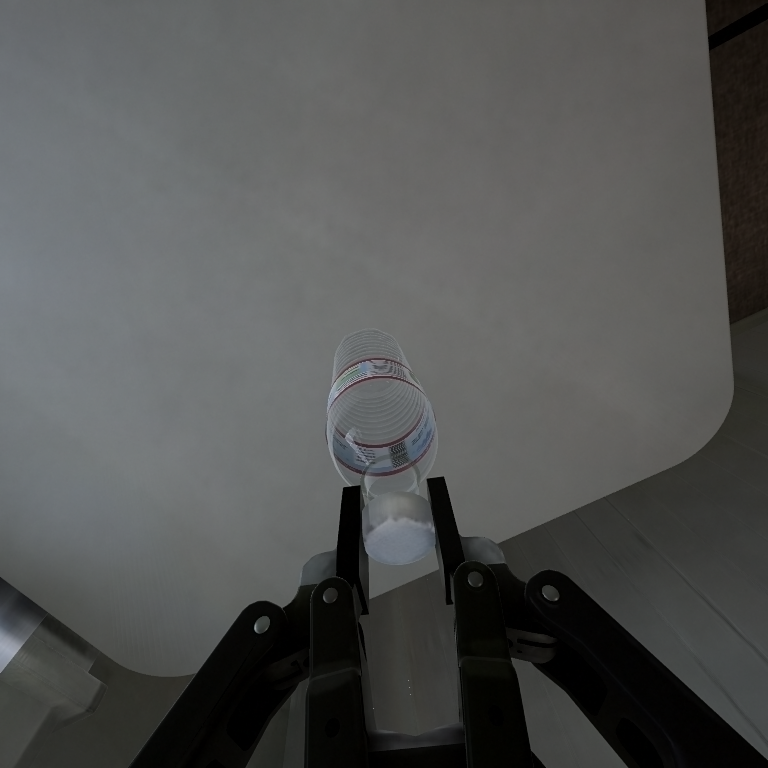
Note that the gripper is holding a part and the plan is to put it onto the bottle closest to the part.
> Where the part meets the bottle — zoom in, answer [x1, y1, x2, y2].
[320, 420, 470, 570]
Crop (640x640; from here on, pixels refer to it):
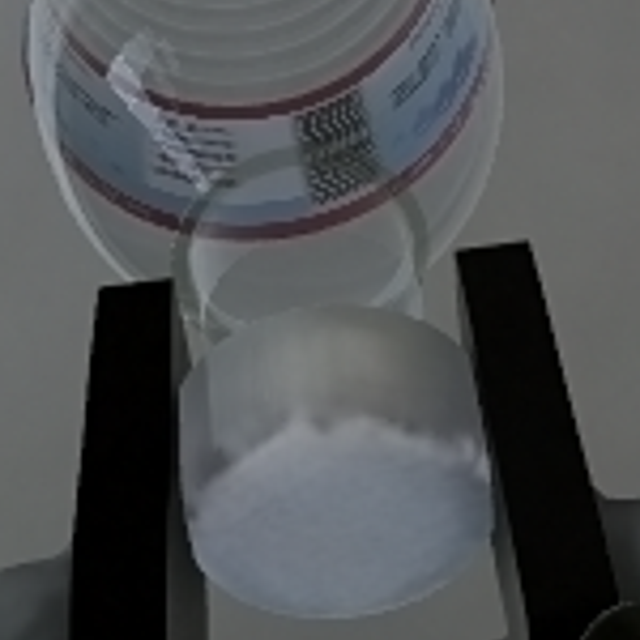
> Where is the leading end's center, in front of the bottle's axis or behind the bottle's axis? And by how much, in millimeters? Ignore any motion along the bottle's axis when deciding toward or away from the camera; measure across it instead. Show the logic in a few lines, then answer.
Leading end at [329, 412], bottle at [313, 322]
Gap along the axis ≈ 14.8 mm
Pushed straight on, it lands at [309, 306]
Its miss has a component of 16.5 px toward the viewer
Scale that way ≈ 8.06 px/mm
Offset = 16.5 / 8.06 = 2.0 mm
So: 2.0 mm in front
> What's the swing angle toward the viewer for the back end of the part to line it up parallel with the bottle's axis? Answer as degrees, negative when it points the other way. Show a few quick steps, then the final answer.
If it were straight, the part would be seen about 43° from end-on
It's seen about 50° from end-on
Its back end leans 50 - 43 = 7° away from the viewer, so its leading end points toward the viewer
So: 7
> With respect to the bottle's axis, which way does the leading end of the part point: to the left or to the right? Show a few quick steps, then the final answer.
Leading end at [329, 412]
10 mm back along its center line: [339, 508]
If it were straight, that would be at [345, 497]
The difference has a component of 7.7 px to the left
At about 11.79 px/mm, that's 7.7 / 11.79 = 0.7 mm
Its back end leans asin(0.7 / 10) = 4° that way, so its leading end points to the right
So: right
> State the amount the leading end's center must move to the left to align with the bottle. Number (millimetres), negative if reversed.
-0.1
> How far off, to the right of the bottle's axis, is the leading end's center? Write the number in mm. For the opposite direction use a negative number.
-0.1
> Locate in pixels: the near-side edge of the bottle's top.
[296, 231]
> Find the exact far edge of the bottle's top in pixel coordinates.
[329, 409]
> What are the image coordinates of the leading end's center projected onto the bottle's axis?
[333, 430]
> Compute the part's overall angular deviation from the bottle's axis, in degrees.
8
